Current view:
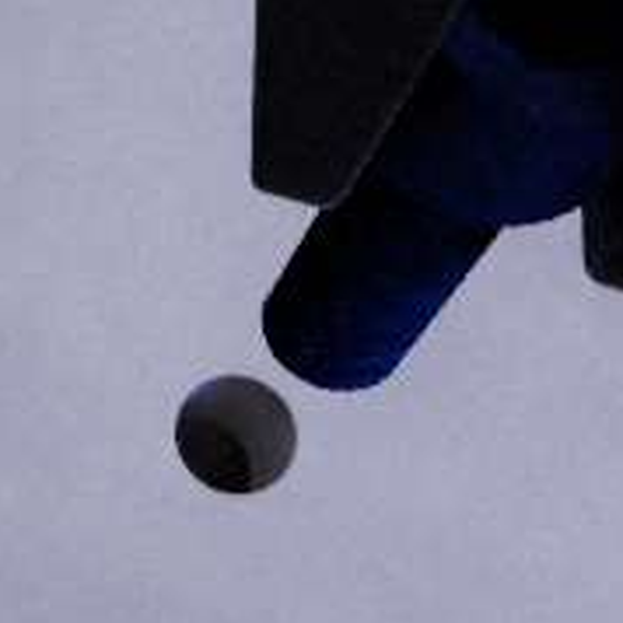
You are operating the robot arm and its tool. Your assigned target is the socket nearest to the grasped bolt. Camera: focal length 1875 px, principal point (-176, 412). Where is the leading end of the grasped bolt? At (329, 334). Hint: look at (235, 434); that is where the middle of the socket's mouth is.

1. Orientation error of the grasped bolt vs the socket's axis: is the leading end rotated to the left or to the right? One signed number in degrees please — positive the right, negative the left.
-5

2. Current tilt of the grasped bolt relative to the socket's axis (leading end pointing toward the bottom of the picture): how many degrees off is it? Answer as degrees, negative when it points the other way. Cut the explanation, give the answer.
15

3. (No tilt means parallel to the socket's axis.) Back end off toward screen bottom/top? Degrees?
Toward screen top, 15°

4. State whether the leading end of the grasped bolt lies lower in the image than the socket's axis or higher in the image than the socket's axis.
Lower

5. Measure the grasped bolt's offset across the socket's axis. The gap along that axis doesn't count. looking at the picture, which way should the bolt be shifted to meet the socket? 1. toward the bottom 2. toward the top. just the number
2

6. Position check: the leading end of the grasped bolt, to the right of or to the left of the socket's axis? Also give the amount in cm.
0.31 cm left

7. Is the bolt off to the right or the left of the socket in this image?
The left
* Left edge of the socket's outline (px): (175, 434)
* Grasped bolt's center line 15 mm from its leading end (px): (432, 183)
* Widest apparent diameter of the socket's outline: 121 px
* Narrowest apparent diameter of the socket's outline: 114 px
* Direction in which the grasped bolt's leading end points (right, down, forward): [-0.10, 0.46, 0.88]
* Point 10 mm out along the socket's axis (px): (268, 404)
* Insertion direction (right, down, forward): [-0.02, 0.22, 0.98]
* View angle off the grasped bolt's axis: 36 degrees
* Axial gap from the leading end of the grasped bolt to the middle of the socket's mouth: 3.59 cm
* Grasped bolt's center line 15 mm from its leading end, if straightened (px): (416, 253)
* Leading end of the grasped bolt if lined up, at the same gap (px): (382, 301)
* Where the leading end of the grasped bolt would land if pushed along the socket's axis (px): (195, 459)
